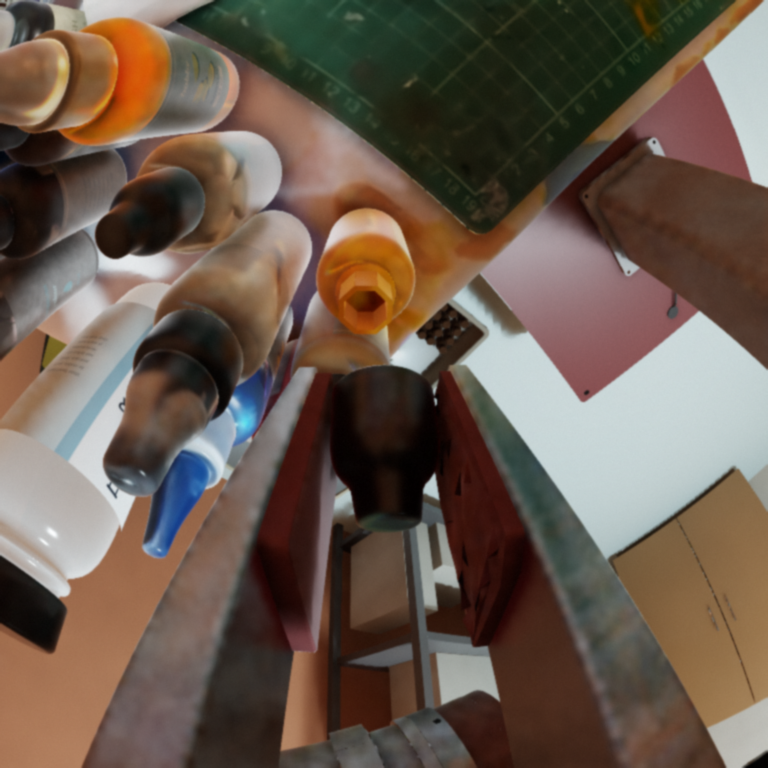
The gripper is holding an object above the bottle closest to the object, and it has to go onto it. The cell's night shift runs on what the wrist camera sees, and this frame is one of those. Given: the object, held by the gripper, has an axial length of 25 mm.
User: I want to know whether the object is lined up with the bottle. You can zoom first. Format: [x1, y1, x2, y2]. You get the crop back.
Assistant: [180, 220, 530, 570]
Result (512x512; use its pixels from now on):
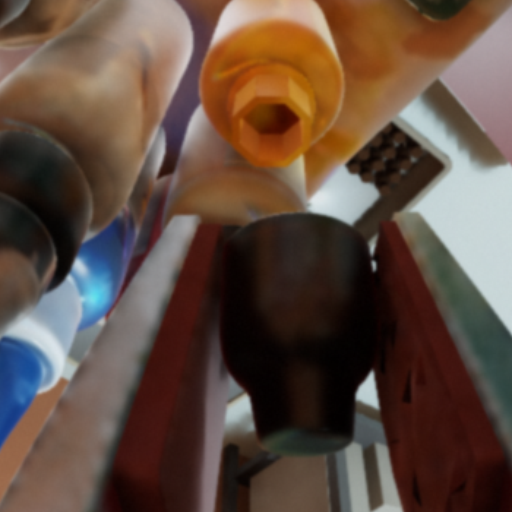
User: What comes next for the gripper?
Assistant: Tilt the object's tail end 15° towards the camera, pivoting on its leading end. Shift the object 3.2 mm left and 1.4 mm towards the camera. Then slide it straight on.
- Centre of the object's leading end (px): (296, 259)
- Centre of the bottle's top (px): (271, 132)
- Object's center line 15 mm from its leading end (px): (300, 364)
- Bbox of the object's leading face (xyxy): [221, 209, 370, 299]
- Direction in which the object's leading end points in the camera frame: [-0.03, -0.79, 0.62]
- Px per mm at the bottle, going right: 5.6
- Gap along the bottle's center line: 34.5 mm
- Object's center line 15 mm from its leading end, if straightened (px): (301, 344)
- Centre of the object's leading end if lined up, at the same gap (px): (270, 251)
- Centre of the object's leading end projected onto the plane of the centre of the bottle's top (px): (289, 139)
